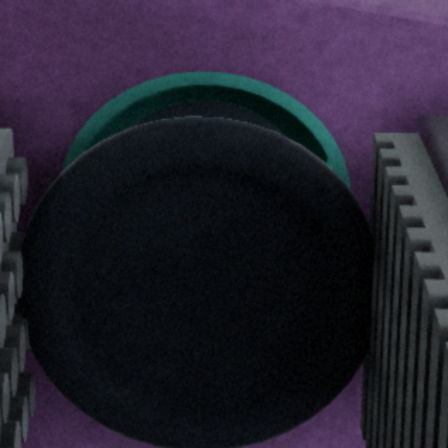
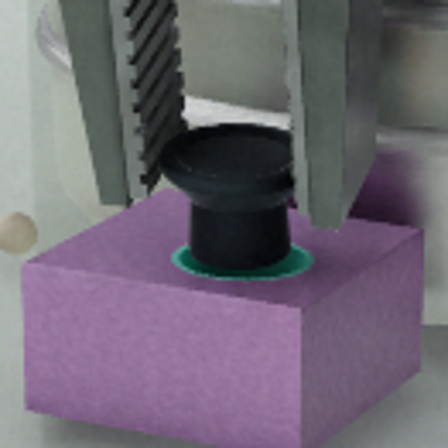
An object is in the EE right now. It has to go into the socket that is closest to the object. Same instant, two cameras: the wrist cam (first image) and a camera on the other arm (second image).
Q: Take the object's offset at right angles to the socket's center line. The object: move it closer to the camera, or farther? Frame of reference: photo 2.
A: Farther
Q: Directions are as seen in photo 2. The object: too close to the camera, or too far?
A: Too close
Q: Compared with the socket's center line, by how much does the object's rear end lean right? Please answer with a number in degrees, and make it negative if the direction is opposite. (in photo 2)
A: -2
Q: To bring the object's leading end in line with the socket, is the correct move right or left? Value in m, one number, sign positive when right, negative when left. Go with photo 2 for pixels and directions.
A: 0.0005
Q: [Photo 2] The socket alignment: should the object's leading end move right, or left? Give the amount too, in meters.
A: 0.0005 m right
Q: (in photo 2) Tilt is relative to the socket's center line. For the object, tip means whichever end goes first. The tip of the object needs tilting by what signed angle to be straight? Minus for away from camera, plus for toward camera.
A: +8°
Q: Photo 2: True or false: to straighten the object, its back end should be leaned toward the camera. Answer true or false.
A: false
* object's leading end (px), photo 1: [205, 198]
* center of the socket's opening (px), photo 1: [205, 203]
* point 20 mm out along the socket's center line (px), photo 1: [201, 356]
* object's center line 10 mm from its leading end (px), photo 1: [201, 254]
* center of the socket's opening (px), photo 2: [243, 258]
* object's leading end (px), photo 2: [240, 249]
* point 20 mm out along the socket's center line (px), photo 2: [243, 138]
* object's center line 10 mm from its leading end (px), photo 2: [238, 192]
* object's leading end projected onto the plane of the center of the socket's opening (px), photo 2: [240, 261]
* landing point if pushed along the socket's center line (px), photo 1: [205, 185]
